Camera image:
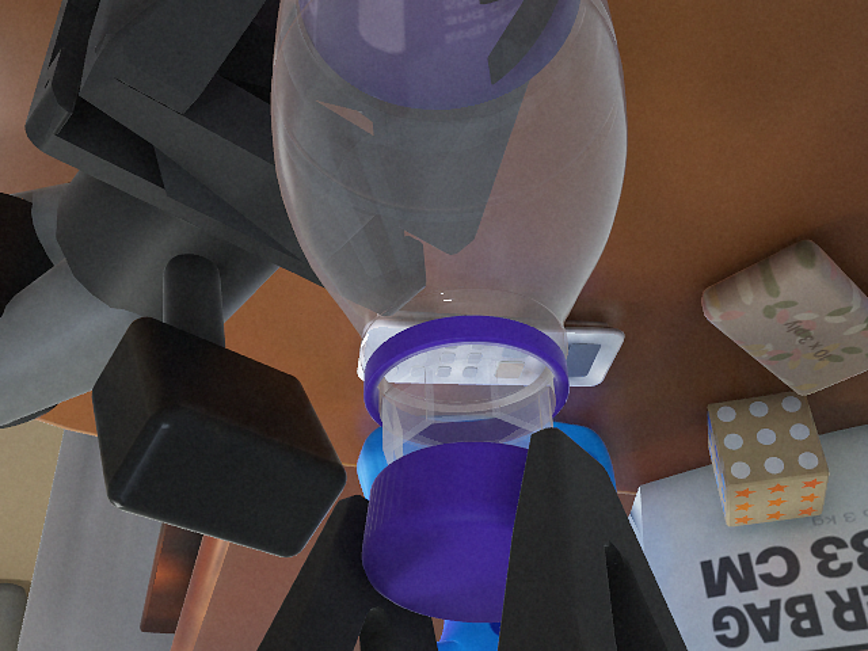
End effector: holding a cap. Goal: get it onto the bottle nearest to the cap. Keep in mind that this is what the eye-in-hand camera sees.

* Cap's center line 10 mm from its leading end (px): (476, 568)
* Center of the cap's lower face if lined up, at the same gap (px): (473, 487)
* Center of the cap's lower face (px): (477, 501)
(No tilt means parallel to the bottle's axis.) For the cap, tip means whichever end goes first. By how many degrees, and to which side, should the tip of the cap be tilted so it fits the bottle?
4° to the left
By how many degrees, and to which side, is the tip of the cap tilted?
4° to the right
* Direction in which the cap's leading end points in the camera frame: [0.04, -0.75, 0.66]
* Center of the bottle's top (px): (471, 459)
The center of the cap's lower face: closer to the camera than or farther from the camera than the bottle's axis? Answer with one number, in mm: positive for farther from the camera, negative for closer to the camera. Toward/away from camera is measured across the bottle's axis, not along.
4
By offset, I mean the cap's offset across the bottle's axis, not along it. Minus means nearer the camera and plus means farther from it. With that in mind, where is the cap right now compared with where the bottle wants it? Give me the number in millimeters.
+4 mm
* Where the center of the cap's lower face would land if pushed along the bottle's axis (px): (475, 474)
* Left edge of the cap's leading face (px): (370, 501)
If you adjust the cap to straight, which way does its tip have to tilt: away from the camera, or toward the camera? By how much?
Toward the camera, 5 degrees
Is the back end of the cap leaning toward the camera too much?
Yes
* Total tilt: 7 degrees
